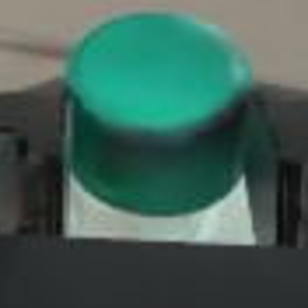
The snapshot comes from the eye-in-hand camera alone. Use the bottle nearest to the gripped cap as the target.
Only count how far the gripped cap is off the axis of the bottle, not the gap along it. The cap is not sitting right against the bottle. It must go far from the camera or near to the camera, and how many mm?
Far from the camera, by 2.4 mm.
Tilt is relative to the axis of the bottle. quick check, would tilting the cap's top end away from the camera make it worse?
yes
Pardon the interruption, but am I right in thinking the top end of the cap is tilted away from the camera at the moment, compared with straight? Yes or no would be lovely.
Yes
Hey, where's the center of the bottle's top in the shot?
x=132, y=150
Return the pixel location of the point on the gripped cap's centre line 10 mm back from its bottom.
x=157, y=103
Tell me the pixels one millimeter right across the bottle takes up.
5.8
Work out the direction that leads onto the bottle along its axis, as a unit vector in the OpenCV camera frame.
[0.05, 0.63, 0.77]
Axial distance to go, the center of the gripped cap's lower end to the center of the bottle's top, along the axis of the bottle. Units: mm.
6.1 mm
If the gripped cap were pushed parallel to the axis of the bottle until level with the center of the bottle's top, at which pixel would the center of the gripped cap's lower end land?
x=154, y=163
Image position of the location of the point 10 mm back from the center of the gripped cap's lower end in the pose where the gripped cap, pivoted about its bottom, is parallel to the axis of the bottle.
x=155, y=116
